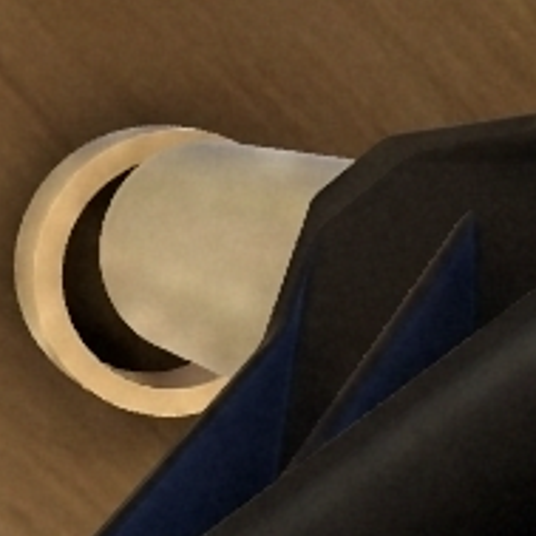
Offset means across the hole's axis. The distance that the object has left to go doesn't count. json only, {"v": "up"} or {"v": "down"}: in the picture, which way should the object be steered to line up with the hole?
{"v": "down"}
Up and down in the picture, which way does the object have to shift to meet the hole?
Down
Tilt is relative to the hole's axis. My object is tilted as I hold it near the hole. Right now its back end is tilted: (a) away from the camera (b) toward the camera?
a
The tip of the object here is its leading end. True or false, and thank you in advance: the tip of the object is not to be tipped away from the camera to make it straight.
False
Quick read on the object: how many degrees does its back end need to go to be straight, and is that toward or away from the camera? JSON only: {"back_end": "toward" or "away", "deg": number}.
{"back_end": "toward", "deg": 5}
